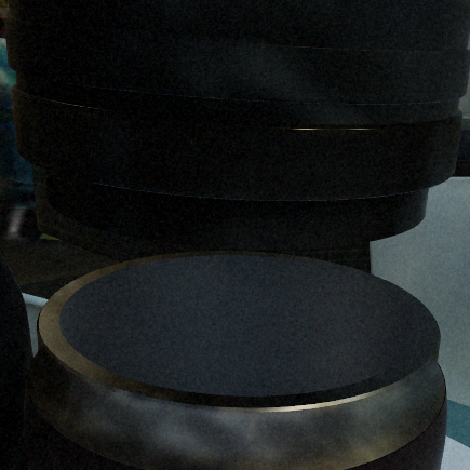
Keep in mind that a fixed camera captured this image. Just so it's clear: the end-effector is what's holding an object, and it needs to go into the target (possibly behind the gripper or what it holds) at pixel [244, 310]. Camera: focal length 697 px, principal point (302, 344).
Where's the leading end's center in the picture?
(241, 194)
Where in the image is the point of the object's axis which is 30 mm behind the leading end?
(245, 20)
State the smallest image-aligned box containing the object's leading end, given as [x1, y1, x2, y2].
[47, 159, 425, 249]
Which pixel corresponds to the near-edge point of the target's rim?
(242, 397)
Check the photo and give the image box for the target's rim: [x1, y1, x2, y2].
[58, 255, 419, 396]
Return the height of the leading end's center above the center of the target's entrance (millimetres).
22.5 mm
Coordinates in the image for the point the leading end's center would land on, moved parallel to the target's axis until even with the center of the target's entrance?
(238, 304)
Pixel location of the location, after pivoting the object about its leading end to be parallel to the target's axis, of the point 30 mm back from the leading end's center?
(246, 20)
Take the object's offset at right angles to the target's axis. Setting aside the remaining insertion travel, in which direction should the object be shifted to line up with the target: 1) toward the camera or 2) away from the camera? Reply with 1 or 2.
1
